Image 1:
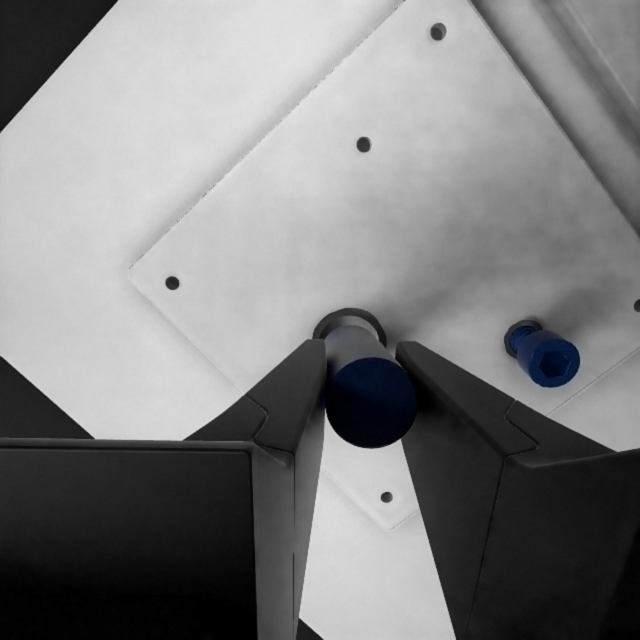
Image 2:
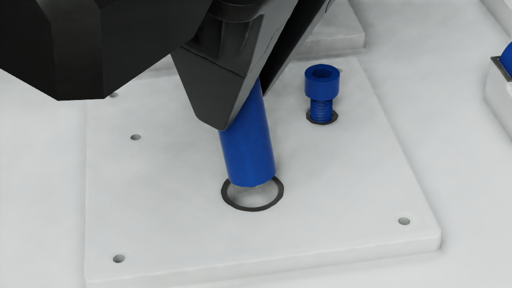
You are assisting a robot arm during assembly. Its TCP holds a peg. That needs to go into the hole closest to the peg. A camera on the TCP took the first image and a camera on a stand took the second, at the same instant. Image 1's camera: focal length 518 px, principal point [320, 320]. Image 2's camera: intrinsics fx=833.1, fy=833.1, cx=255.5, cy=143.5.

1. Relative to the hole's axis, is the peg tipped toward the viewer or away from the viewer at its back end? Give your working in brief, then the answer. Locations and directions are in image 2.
Leading end at [252, 173]
20 mm back along its center line: [241, 121]
If it were straight, that would be at [250, 124]
The difference has a component of 4.2 px away from the viewer
At about 1.86 px/mm, that's 4.2 / 1.86 = 2.3 mm
Its back end leans asin(2.3 / 20) = 7° that way, so its leading end points toward the viewer
Final answer: Away
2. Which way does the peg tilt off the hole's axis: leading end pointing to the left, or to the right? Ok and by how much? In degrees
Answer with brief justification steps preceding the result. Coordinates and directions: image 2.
Leading end at [252, 173]
20 mm back along its center line: [241, 121]
If it were straight, that would be at [250, 124]
The difference has a component of 8.7 px to the left
At about 3.17 px/mm, that's 8.7 / 3.17 = 2.7 mm
Its back end leans asin(2.7 / 20) = 8° that way, so its leading end points to the right
Final answer: Right, 8 deg
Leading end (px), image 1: [350, 354]
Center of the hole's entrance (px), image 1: [348, 345]
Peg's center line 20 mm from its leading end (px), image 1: [357, 370]
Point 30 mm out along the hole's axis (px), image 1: [356, 389]
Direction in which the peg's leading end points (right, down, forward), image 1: [-0.02, -0.11, 0.99]
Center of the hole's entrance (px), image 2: [252, 190]
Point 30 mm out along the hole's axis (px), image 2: [249, 117]
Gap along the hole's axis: 7.1 mm
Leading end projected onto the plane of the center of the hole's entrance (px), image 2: [253, 190]
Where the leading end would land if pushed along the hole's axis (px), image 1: [349, 345]
